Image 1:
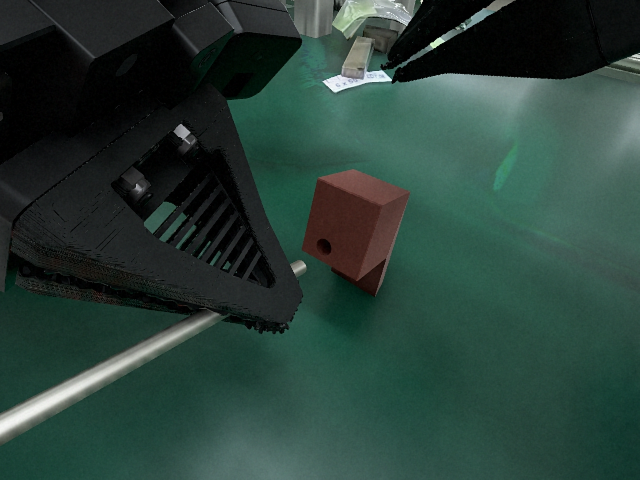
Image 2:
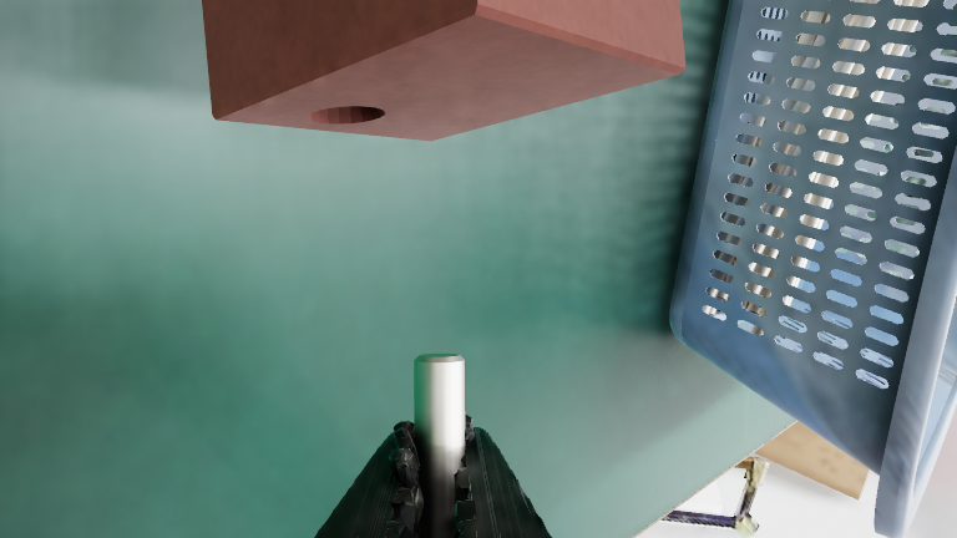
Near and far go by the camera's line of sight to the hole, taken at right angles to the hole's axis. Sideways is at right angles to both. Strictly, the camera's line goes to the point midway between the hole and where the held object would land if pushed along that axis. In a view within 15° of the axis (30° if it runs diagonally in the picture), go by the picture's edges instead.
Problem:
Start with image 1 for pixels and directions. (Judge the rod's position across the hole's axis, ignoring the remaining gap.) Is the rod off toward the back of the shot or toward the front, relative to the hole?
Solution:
Toward the front
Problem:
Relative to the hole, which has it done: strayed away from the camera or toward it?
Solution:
toward
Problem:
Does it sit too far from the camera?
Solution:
No.
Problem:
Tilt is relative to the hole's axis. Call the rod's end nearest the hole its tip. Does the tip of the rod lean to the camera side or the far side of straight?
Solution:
It leans to the camera side, by 5°.
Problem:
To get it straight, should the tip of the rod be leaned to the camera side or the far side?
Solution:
Lean it 5° to the far side.
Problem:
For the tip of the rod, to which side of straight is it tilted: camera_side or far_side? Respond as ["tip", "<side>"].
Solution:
["tip", "camera_side"]
